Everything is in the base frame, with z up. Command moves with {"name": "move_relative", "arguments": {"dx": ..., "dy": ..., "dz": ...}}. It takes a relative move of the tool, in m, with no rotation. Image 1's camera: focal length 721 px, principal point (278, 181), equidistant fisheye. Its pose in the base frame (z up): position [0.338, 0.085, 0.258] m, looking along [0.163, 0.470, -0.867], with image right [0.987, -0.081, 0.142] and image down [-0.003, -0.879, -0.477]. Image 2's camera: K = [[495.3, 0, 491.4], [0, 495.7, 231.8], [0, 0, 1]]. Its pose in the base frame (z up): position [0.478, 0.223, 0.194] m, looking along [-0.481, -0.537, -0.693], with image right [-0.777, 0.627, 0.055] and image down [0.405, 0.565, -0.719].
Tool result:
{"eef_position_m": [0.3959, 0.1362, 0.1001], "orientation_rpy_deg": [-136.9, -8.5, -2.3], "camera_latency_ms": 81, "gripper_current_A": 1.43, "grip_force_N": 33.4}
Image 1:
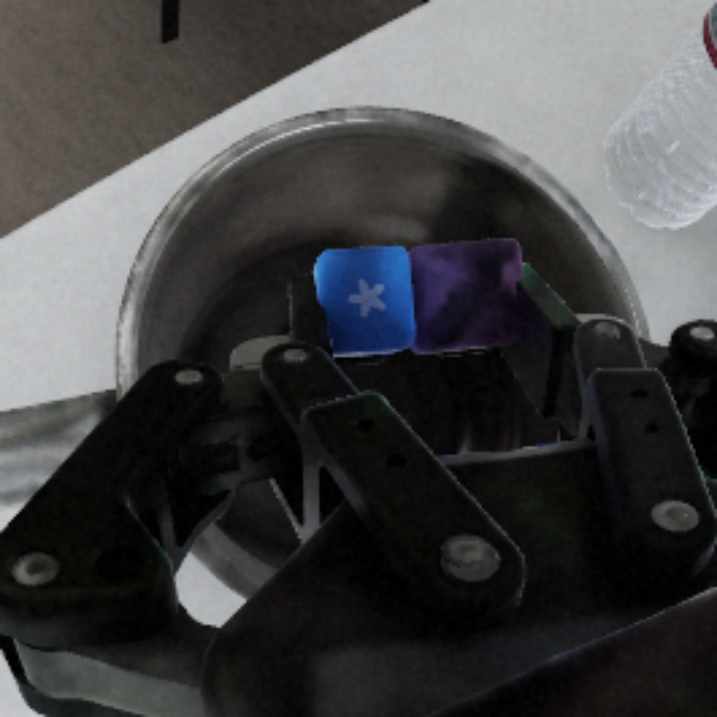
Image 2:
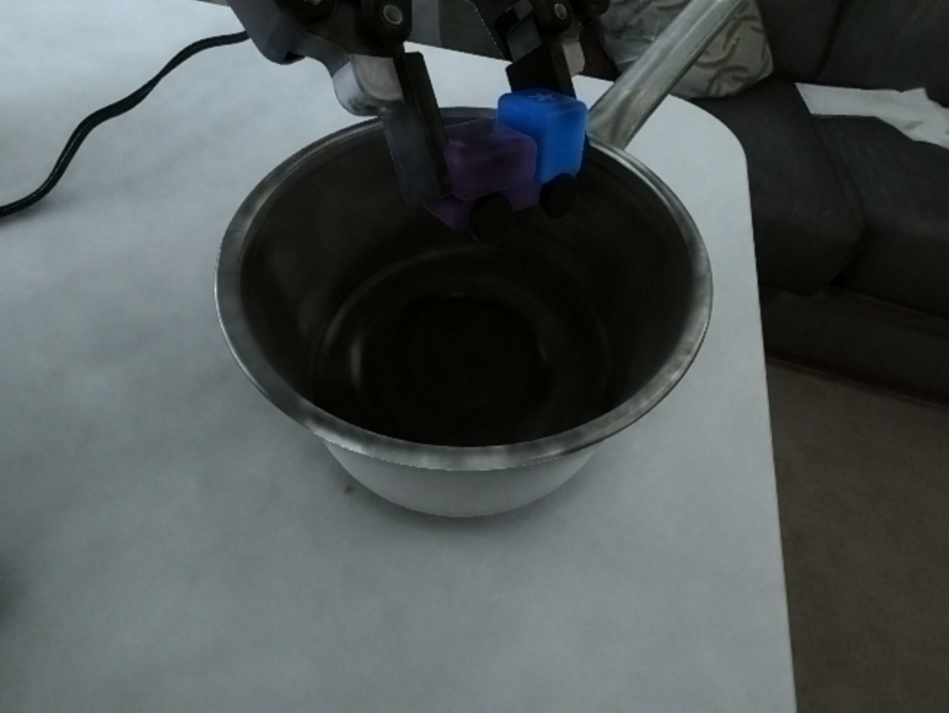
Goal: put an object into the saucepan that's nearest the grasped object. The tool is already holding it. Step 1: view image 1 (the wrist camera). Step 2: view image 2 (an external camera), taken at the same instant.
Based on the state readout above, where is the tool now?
[0.3959, 0.1362, 0.1001]

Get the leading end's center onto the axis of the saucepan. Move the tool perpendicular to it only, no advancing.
{"name": "move_relative", "arguments": {"dx": 0.0055, "dy": -0.0088, "dz": 0.0000}}
